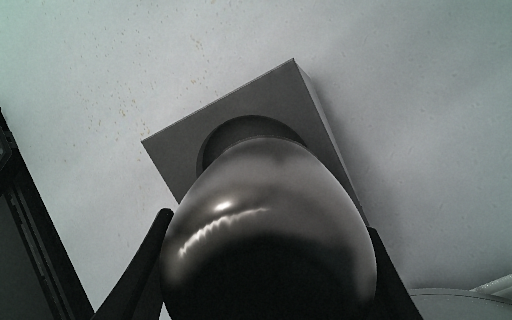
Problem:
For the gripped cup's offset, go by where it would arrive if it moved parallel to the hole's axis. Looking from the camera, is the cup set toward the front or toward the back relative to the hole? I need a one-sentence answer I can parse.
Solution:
It is set toward the back.

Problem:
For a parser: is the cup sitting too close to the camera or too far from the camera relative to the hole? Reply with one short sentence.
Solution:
It is too far from the camera.

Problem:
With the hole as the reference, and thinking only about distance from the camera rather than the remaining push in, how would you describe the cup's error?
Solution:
Further from the camera than the target

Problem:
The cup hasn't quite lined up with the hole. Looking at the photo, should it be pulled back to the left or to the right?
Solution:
It should be pulled back to the left.

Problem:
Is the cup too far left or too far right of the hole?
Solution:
right

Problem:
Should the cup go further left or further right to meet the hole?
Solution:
left

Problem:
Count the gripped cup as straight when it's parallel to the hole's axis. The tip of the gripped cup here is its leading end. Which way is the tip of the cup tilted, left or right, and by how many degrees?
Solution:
Left, 6 degrees

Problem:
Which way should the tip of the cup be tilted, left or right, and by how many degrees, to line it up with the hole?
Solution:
Right, 6 degrees
